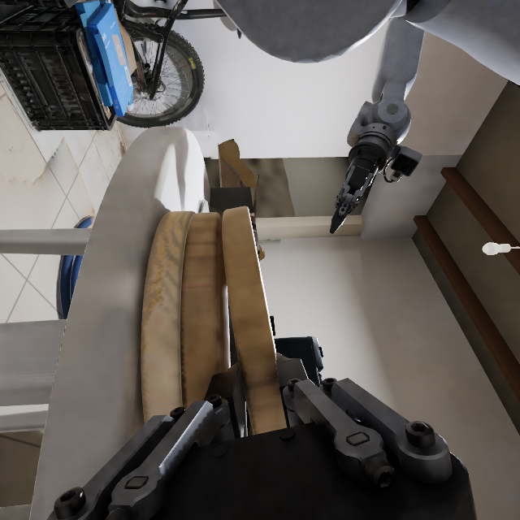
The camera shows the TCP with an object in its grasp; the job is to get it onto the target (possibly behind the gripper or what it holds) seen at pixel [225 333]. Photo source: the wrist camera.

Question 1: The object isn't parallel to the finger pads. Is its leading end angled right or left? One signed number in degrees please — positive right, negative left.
-90
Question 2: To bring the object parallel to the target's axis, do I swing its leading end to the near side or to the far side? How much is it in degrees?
6° to the near side
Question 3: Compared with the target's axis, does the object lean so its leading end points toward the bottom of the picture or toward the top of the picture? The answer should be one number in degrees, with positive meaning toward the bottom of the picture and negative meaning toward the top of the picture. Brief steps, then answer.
Leading end at (248, 331)
10 mm back along its center line: (260, 328)
If it were straight, that would be at (260, 330)
The difference has a component of 1.5 px toward the top of the picture
At about 1.22 px/mm, that's 1.5 / 1.22 = 1.2 mm
Its rear end leans asin(1.2 / 10) = 7° that way, so its leading end points toward the bottom of the picture
Answer: +7
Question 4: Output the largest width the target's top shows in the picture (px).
270
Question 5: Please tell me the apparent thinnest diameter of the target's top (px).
13
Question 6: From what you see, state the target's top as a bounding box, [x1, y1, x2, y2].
[216, 212, 231, 482]
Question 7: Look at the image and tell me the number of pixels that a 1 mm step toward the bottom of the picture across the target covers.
1.2
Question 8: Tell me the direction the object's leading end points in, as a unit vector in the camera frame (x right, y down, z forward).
[-0.98, 0.19, 0.00]
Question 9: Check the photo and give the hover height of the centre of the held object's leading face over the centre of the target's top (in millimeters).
19.5
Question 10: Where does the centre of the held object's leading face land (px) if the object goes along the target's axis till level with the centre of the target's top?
(225, 332)
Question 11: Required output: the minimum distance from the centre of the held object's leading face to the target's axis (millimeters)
4.6
